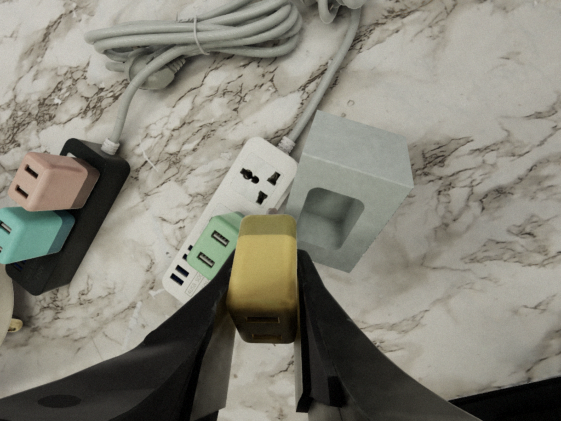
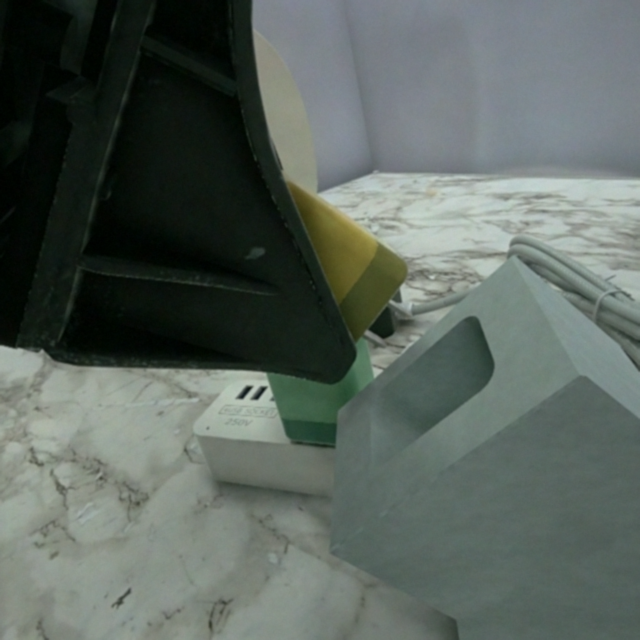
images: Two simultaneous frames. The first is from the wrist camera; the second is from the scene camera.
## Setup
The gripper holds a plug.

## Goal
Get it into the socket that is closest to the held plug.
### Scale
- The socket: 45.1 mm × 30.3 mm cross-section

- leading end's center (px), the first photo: (273, 216)
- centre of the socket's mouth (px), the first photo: (325, 222)
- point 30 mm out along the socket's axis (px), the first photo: (318, 265)
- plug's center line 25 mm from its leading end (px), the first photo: (270, 253)
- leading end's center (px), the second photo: (396, 330)
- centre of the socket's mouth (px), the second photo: (424, 389)
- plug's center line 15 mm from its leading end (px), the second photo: (362, 309)
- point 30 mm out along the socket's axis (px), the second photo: (339, 331)
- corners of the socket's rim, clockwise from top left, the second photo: (370, 399), (475, 308), (500, 376), (371, 474)
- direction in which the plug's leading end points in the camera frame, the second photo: [0.78, 0.43, 0.45]
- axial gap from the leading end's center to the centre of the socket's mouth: 4.9 mm
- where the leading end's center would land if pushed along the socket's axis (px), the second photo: (407, 338)
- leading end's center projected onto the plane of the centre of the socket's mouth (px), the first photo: (275, 210)
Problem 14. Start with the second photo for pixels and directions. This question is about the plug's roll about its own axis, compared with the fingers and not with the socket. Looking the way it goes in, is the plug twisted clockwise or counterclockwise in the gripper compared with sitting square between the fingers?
It's twisted counterclockwise in the gripper.
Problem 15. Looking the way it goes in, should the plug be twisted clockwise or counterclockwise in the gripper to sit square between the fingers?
It should be twisted clockwise in the gripper.
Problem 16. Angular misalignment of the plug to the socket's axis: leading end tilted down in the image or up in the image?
up
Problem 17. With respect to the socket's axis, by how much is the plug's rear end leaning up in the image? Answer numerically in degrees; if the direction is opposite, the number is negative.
-5
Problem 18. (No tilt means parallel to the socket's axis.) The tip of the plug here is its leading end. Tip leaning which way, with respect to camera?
Away from the camera.
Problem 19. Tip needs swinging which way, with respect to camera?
Toward the camera.
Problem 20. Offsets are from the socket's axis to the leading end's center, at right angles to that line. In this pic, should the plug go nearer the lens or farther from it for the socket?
Nearer
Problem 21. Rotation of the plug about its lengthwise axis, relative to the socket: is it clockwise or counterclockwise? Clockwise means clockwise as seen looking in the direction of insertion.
counterclockwise
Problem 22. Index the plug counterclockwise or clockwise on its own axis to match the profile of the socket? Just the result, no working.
clockwise
